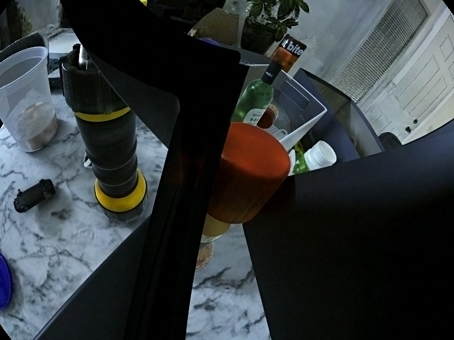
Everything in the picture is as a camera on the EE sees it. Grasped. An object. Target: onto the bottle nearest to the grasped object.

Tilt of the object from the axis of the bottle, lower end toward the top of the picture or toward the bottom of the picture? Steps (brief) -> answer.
Lower end at (228, 193)
20 mm back along its center line: (252, 150)
If it were straight, that would be at (255, 160)
The difference has a component of 10.3 px toward the top of the picture
At about 2.94 px/mm, that's 10.3 / 2.94 = 3.5 mm
Its top leans asin(3.5 / 20) = 10° that way, so its lower end points toward the bottom of the picture
=> Down
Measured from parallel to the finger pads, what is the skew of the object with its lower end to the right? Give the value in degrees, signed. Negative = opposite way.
-1
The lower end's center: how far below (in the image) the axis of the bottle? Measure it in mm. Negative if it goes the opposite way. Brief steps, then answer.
Lower end at (228, 193), bottle at (211, 215)
Gap along the axis ≈ 25.3 mm
Pushed straight on, it lands at (208, 217)
Its miss has a component of 2.2 px toward the bottom of the picture
Scale that way ≈ 2.03 px/mm
Offset = 2.2 / 2.03 = 1.1 mm
=> 1.1
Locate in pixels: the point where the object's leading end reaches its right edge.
(259, 198)
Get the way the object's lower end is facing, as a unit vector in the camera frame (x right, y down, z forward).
[-0.33, 0.67, 0.67]
